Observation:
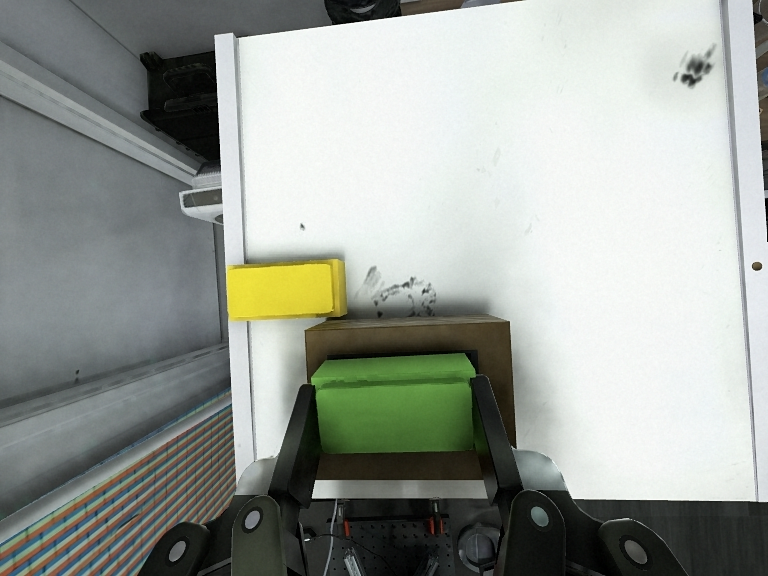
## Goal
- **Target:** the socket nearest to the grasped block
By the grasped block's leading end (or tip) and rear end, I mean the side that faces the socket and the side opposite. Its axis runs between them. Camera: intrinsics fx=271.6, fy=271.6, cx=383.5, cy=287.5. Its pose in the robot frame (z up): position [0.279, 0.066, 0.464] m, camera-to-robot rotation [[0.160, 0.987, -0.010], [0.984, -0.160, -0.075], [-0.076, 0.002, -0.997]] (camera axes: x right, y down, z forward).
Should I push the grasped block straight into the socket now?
No. Tilt the grasped block's rear end 5 degrees towards the camera, pivoting on its leading end. Shift the grasped block 3.1 mm right and 0.6 mm away from the camera. Then slide it straight in.
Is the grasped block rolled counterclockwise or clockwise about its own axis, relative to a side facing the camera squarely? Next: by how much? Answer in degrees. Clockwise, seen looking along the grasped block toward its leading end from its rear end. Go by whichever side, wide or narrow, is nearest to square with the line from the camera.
9 degrees counterclockwise
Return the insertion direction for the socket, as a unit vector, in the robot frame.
[0.00, 0.00, -1.00]
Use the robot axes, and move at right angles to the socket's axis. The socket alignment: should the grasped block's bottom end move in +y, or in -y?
+y
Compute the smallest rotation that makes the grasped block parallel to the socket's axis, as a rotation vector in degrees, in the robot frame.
[-1, -5, 0]
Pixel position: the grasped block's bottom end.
(396, 390)
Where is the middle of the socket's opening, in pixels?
(402, 390)
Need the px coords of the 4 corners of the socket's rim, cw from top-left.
(333, 357), (471, 353), (474, 423), (337, 425)
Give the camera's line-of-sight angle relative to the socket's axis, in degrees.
21
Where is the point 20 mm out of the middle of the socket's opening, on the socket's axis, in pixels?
(402, 409)
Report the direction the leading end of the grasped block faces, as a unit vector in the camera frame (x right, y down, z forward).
[0.08, -0.09, 0.99]
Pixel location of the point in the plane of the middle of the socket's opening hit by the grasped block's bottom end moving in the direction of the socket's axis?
(396, 388)
